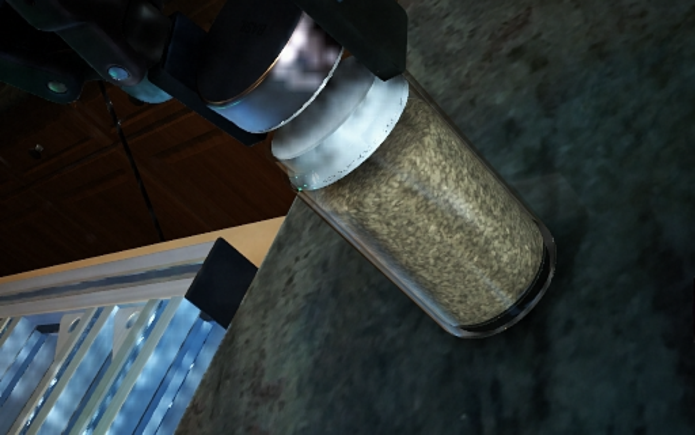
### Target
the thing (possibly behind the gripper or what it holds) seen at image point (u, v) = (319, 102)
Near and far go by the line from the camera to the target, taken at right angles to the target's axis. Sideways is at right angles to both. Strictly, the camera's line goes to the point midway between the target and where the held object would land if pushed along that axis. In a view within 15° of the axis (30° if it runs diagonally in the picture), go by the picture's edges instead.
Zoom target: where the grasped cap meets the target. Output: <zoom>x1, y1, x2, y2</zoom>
<zoom>180, 0, 420, 240</zoom>
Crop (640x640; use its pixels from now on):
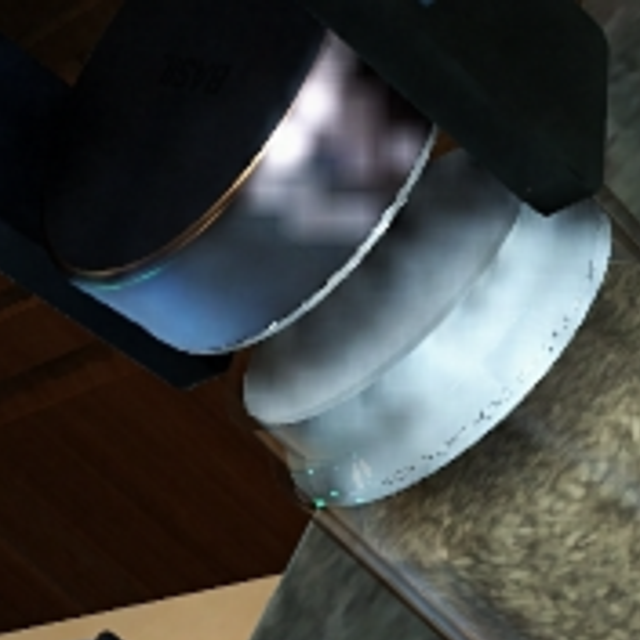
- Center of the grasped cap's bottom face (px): (293, 154)
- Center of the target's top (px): (373, 271)
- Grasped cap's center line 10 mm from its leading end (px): (217, 99)
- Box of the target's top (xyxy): [224, 119, 536, 427]
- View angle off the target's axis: 69°
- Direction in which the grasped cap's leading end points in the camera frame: [0.68, 0.39, 0.62]
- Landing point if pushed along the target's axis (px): (370, 233)
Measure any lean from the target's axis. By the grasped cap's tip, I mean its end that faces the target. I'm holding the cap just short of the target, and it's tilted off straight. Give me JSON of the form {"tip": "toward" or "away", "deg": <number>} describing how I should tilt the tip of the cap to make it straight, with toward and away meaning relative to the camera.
{"tip": "toward", "deg": 12}
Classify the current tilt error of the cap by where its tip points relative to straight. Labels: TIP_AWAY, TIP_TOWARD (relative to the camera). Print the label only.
TIP_AWAY
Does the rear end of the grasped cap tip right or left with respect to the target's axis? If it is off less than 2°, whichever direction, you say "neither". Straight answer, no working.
Left
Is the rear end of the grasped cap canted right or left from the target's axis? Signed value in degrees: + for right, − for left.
-10
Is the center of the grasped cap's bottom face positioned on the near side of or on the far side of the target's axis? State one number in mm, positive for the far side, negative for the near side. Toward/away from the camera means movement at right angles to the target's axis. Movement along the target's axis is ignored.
8.3
